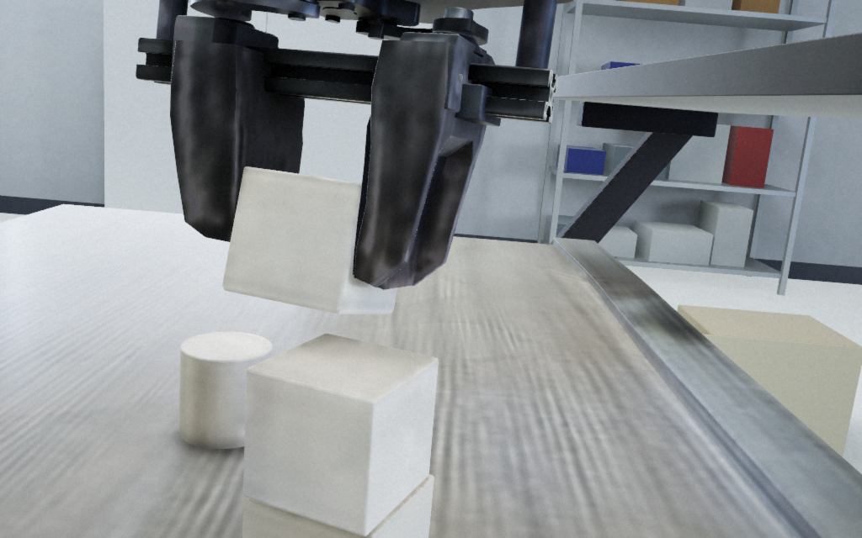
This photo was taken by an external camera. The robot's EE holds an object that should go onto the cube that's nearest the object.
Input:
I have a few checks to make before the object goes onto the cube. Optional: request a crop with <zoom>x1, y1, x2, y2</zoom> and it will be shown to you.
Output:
<zoom>100, 60, 560, 520</zoom>
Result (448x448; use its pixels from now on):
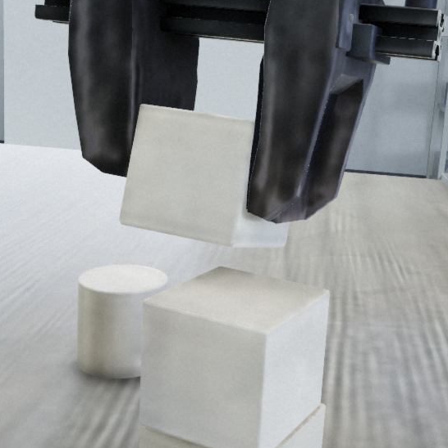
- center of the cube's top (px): [240, 293]
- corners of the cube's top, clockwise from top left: [140, 299], [219, 264], [332, 289], [268, 331]
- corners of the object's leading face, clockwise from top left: [116, 223], [183, 227], [286, 248], [233, 248]
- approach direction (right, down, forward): [-0.08, 0.97, 0.21]
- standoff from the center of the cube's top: 7.1 mm
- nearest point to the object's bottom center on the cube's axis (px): [242, 262]
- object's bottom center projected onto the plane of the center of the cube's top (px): [204, 265]
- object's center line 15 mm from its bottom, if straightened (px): [209, 174]
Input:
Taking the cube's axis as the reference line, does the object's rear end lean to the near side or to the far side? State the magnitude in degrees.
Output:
11° to the far side
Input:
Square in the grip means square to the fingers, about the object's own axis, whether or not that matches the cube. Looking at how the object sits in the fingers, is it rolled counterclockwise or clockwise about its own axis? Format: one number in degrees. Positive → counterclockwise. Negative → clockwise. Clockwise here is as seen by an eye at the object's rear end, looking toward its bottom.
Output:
+1
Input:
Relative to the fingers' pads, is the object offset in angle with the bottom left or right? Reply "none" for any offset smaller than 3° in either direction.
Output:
none
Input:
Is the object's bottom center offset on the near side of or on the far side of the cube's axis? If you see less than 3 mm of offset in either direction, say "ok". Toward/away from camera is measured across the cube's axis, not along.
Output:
far side
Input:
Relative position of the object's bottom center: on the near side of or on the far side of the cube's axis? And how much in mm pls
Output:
19.2 mm to the far side
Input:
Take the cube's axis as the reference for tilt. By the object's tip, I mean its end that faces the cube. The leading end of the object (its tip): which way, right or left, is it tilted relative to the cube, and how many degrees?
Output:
Left, 7°
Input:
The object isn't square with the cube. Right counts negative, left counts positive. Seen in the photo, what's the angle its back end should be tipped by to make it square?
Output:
7°
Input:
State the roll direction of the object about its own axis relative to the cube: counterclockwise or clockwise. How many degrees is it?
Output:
3° counterclockwise
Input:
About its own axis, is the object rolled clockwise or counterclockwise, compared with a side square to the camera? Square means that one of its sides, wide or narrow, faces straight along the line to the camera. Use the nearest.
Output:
clockwise
